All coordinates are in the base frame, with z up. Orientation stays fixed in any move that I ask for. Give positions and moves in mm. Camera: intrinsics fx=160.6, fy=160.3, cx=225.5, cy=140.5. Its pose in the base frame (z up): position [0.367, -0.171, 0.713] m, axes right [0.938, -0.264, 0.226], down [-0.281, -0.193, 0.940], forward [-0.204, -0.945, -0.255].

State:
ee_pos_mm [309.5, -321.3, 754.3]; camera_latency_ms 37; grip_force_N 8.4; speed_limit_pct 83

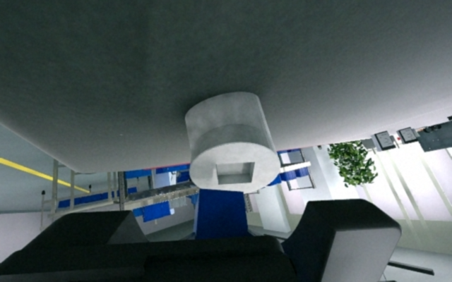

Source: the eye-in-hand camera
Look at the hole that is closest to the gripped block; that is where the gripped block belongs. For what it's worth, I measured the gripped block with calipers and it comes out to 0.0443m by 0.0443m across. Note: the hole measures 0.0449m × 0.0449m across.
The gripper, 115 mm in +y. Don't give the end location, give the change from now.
[0.0, 115.0, 0.0]
